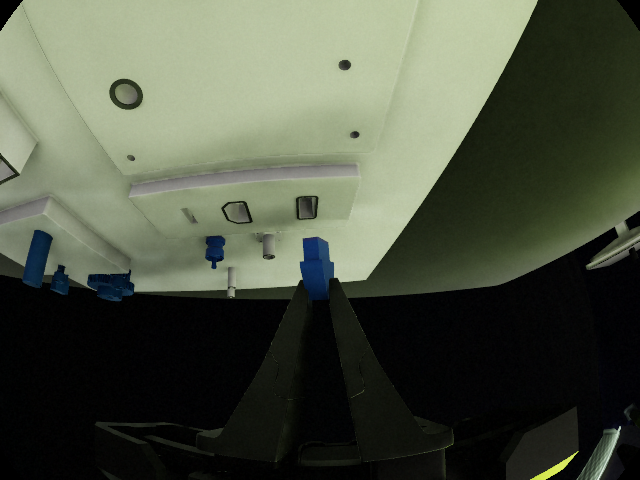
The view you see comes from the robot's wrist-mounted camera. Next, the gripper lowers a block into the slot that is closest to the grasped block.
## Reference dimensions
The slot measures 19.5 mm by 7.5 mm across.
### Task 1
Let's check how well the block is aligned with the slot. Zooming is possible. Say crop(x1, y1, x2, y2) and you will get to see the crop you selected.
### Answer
crop(170, 100, 410, 340)
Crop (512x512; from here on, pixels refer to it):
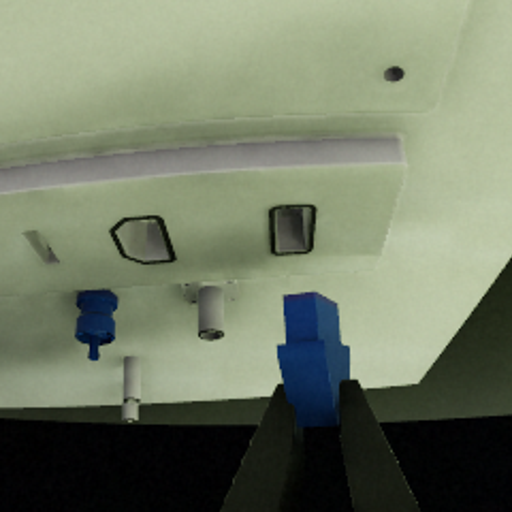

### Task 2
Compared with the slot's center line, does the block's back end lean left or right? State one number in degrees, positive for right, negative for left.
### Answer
-1

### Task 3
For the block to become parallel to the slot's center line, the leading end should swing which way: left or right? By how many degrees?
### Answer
Left, 1°

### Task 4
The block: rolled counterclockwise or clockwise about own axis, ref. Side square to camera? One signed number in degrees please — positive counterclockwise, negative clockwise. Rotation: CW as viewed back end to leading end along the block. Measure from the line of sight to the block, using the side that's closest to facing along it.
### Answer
+16

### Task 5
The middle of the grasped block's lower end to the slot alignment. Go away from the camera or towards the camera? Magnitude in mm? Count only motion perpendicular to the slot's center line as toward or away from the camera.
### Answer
Away, 12 mm

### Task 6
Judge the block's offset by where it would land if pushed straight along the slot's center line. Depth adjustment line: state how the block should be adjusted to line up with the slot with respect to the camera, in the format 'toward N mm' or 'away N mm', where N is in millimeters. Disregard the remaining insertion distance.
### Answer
away 12 mm

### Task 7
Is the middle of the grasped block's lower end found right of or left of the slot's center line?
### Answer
Right

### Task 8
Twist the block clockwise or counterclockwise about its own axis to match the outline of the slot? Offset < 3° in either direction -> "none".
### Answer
Clockwise

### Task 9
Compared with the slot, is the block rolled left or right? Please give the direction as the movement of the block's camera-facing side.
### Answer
Left

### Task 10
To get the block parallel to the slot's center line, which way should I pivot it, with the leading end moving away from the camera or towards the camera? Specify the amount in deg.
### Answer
Away, 15°

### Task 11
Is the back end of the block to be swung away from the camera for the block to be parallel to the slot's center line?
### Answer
No

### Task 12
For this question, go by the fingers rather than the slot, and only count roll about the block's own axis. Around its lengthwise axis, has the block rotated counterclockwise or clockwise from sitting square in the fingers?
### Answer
Counterclockwise
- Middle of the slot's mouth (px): [292, 231]
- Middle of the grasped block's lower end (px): [312, 299]
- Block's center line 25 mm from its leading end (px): [321, 421]
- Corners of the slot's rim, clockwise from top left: [276, 210], [309, 208], [306, 250], [277, 252]
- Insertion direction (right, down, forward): [-0.10, -0.90, 0.42]
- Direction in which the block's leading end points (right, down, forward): [-0.08, -0.98, 0.16]
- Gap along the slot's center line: 24 mm
